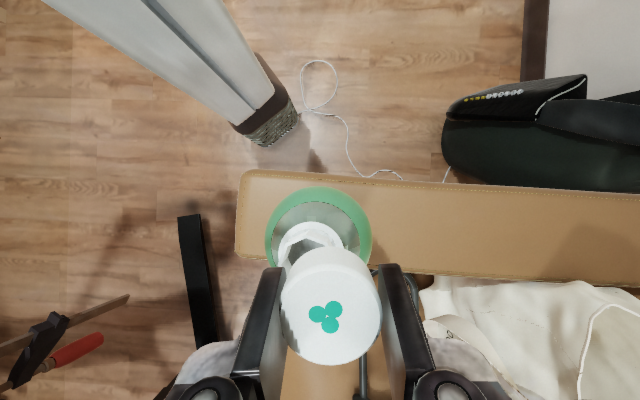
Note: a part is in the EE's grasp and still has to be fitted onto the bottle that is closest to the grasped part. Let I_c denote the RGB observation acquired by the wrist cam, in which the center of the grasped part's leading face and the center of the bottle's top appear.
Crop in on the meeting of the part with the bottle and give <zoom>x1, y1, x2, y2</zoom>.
<zoom>240, 190, 450, 400</zoom>
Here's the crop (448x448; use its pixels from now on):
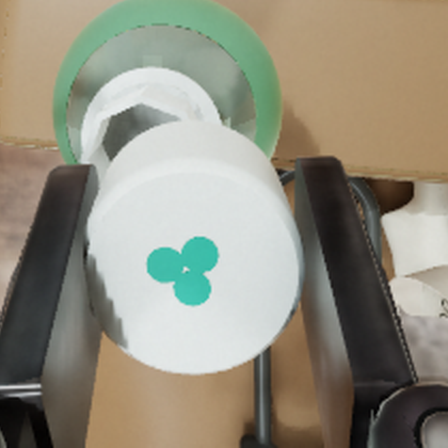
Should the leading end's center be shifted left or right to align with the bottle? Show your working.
Leading end at (191, 211), bottle at (142, 158)
Gap along the axis ≈ 21.1 mm
Pushed straight on, it lands at (193, 175)
Its miss has a component of 51.2 px right
Scale that way ≈ 5.12 px/mm
Offset = 51.2 / 5.12 = 10.0 mm
Answer: left
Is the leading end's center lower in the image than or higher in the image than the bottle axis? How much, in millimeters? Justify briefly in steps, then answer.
Leading end at (191, 211), bottle at (142, 158)
Gap along the axis ≈ 21.1 mm
Pushed straight on, it lands at (193, 175)
Its miss has a component of 16.8 px toward the bottom of the picture
Scale that way ≈ 5.11 px/mm
Offset = 16.8 / 5.11 = 3.3 mm
Answer: lower, 3.3 mm
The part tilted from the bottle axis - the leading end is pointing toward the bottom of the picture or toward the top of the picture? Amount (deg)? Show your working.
Leading end at (191, 211)
10 mm back along its center line: (191, 241)
If it were straight, that would be at (189, 234)
The difference has a component of 6.8 px toward the bottom of the picture
At about 6.92 px/mm, that's 6.8 / 6.92 = 1.0 mm
Its rear end leans asin(1.0 / 10) = 6° that way, so its leading end points toward the top of the picture
Answer: up, 6°
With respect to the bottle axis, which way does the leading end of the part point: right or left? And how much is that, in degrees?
left, 1°
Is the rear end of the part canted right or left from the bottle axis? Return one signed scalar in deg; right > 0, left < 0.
1
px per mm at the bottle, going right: 5.1
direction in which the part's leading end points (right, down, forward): [0.03, -0.12, 0.99]
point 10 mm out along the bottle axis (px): (136, 171)
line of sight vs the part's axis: 24°
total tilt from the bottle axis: 6°
